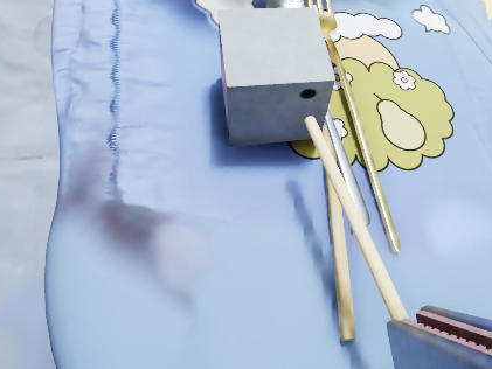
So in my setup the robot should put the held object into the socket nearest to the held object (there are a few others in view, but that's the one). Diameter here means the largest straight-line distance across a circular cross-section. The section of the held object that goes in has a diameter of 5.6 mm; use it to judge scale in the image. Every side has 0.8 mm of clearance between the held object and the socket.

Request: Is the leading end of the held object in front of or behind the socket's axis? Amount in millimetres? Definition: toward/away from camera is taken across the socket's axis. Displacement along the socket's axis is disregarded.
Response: Behind, 5.7 mm
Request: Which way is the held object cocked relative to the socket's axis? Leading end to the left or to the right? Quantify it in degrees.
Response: Left, 10 deg
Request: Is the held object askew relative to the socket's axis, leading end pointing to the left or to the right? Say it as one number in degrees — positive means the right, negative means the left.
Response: -10
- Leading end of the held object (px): (308,118)
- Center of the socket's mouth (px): (308,93)
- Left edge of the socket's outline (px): (300,95)
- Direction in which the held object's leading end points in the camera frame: [-0.39, -0.78, 0.48]
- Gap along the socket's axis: 10.2 mm
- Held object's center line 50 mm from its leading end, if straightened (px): (331,215)
